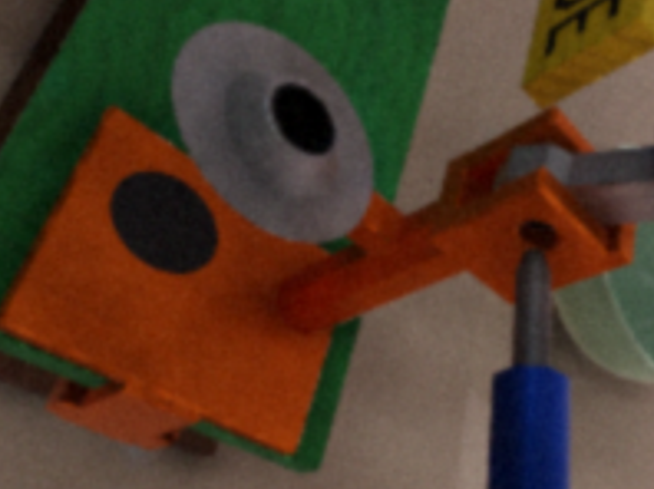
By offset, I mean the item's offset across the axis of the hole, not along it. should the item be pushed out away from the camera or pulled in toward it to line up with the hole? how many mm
pulled in toward the camera, 1.9 mm
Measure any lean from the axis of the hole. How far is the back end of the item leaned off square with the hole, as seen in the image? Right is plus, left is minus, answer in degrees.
8°
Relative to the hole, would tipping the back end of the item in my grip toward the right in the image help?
No
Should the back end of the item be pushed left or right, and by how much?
Left, 8°
